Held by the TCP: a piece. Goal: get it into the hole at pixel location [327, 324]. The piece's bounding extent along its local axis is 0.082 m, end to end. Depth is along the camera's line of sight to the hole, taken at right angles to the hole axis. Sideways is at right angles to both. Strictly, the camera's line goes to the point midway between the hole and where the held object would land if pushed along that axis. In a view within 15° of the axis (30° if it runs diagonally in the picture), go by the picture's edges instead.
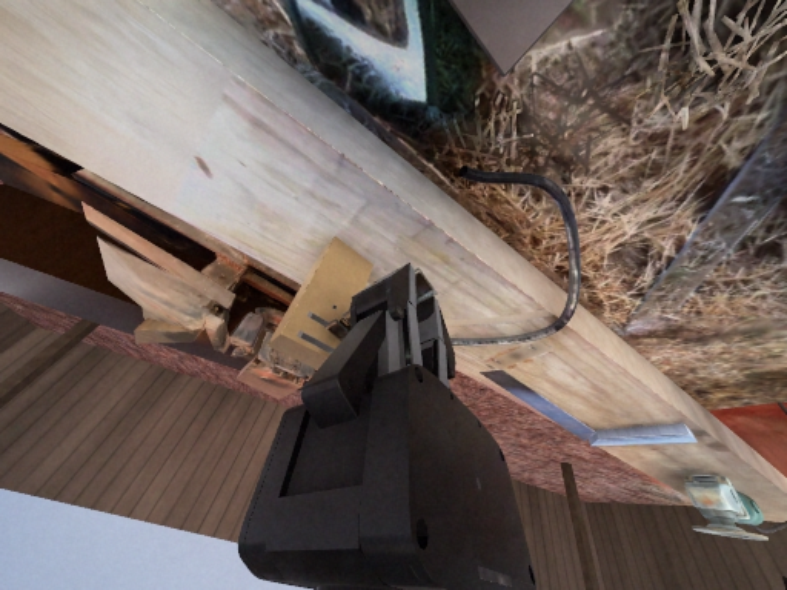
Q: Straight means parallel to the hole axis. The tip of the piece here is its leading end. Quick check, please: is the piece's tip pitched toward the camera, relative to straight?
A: Yes

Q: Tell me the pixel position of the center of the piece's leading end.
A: (336, 336)

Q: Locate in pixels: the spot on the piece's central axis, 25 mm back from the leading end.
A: (362, 321)

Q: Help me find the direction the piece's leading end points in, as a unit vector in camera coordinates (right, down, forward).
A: [-0.82, 0.49, 0.29]

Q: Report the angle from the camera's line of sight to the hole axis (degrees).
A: 34

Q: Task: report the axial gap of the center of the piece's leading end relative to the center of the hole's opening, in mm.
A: 3.5

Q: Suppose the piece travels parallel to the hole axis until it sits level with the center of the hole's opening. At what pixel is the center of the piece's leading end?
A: (334, 337)

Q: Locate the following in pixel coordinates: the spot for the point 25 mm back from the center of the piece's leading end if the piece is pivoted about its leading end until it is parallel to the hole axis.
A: (354, 325)

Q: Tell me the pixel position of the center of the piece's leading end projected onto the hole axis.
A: (329, 323)
